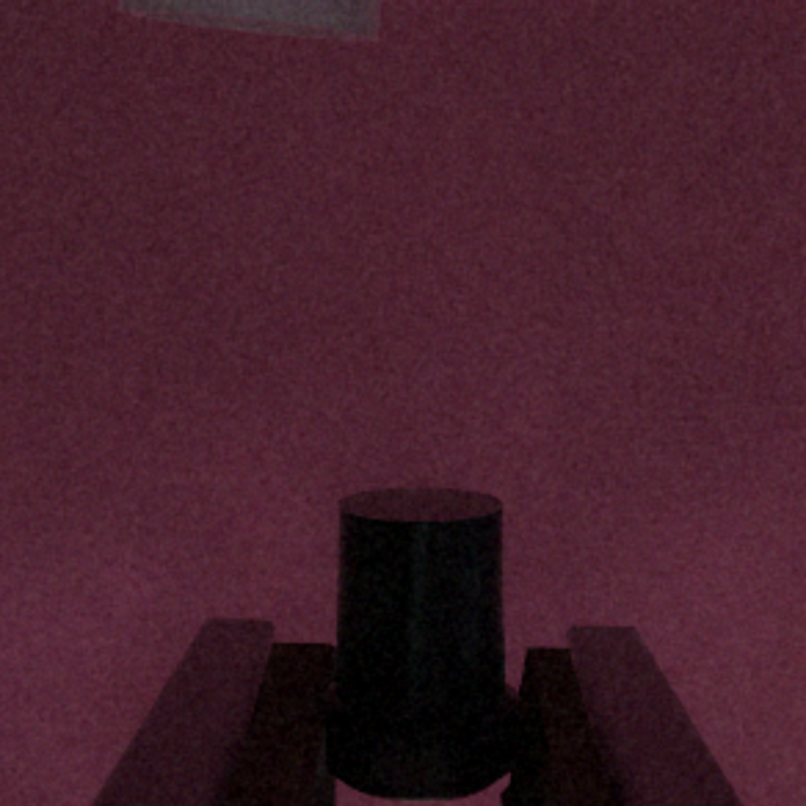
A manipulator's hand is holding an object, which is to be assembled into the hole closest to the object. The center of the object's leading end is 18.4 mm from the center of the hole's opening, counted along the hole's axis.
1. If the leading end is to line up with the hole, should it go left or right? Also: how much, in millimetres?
left, 8 mm
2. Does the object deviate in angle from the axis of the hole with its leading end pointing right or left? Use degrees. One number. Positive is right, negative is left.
-5.3
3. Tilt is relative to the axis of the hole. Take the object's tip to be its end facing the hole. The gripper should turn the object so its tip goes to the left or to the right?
So the tip goes to the right.
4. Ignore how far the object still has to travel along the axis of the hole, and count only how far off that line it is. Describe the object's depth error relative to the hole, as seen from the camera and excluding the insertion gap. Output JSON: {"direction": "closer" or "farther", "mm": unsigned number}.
{"direction": "farther", "mm": 3}
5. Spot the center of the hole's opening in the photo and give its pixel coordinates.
x=249, y=25
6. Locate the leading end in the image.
x=420, y=503
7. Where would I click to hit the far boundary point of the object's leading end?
x=417, y=487
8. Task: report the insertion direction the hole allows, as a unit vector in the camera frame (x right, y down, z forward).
[0.10, -0.97, -0.22]
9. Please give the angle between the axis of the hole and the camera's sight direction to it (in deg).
87.0°
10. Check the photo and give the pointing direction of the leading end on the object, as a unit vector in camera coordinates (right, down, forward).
[0.00, -0.98, -0.20]
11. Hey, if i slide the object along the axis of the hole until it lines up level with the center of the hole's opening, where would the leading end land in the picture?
x=464, y=52
